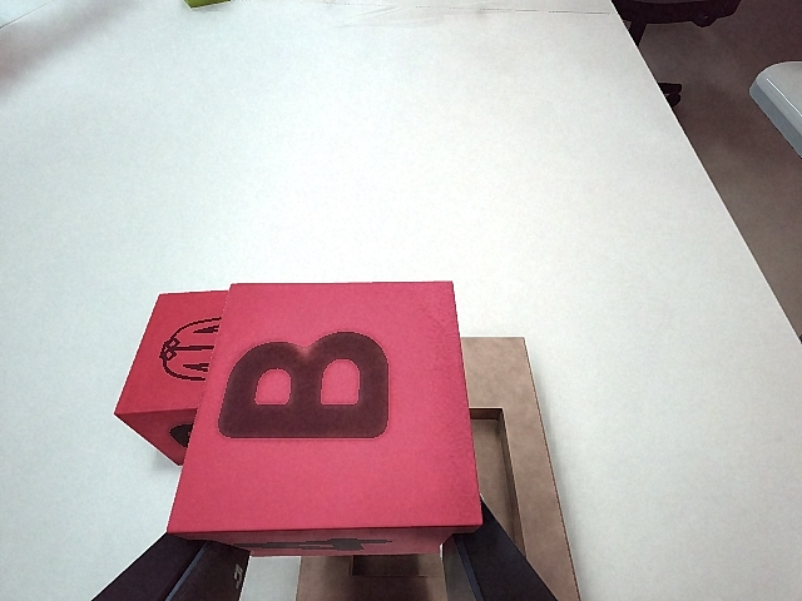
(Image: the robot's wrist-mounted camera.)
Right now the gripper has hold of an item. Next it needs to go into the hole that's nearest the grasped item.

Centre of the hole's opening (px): (434, 482)
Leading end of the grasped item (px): (355, 454)
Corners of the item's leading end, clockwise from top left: (280, 376), (436, 373), (450, 553), (251, 557)
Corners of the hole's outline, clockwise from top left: (359, 408), (502, 408), (529, 576), (348, 576)
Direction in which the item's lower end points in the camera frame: [-0.01, 0.58, 0.82]
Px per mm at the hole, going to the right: 2.9
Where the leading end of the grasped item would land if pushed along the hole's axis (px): (363, 486)
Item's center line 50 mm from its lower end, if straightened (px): (333, 367)
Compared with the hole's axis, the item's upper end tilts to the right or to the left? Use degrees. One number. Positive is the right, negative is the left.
+1
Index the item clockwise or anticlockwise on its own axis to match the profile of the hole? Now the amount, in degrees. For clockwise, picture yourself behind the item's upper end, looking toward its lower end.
Clockwise, 1°
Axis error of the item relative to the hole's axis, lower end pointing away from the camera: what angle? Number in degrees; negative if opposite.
+4
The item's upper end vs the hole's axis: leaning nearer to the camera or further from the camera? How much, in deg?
Nearer, 4°
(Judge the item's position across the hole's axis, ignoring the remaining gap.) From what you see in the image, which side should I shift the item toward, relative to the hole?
The right
